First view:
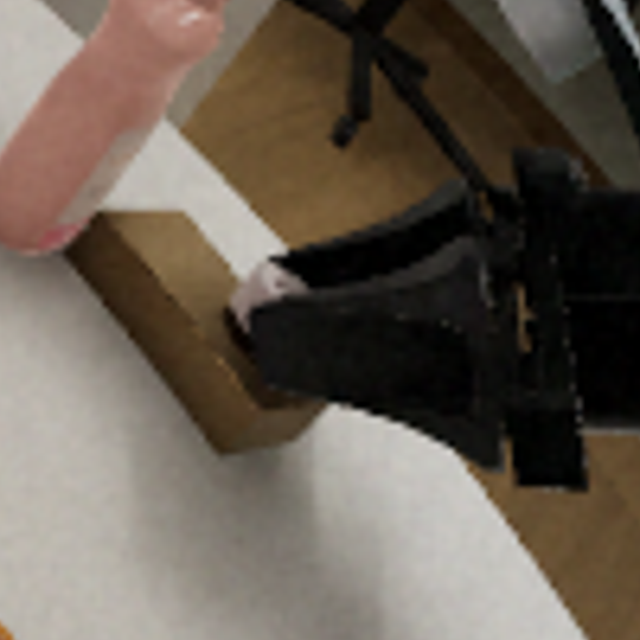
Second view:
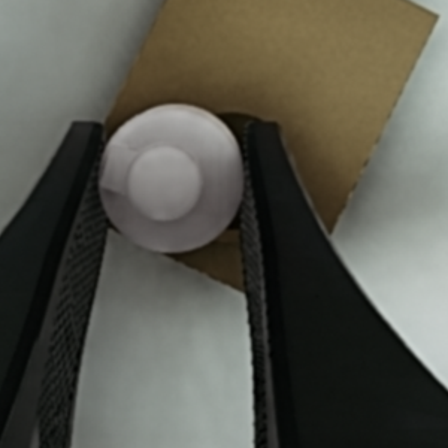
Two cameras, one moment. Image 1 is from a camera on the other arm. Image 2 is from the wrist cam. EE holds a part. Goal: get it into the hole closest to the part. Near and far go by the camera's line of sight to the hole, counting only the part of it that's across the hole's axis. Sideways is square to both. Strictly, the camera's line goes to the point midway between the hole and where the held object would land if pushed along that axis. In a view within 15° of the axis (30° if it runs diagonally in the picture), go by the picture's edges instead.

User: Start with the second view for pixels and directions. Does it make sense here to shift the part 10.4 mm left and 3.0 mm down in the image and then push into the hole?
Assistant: Not yet. That move goes the wrong way. Move the part 10.4 mm right and 3.0 mm down in the image. Then slide it straight in.

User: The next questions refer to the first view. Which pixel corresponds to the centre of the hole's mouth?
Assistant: [256, 345]

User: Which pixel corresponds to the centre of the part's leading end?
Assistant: [265, 331]

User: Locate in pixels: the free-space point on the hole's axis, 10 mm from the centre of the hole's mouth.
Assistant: [276, 323]

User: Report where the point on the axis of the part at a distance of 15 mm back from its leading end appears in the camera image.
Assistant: [294, 297]

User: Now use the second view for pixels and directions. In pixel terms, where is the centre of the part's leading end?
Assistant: [176, 169]

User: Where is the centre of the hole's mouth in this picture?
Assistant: [231, 177]

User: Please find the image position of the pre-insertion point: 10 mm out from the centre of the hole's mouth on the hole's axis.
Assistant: [231, 185]

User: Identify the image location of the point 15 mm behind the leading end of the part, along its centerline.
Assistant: [170, 181]

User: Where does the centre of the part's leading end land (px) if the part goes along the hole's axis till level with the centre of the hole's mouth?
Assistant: [180, 162]

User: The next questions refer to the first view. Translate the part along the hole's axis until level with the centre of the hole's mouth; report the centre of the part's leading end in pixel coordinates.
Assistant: [245, 352]

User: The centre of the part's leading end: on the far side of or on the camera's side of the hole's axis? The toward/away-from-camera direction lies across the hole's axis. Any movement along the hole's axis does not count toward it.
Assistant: camera's side
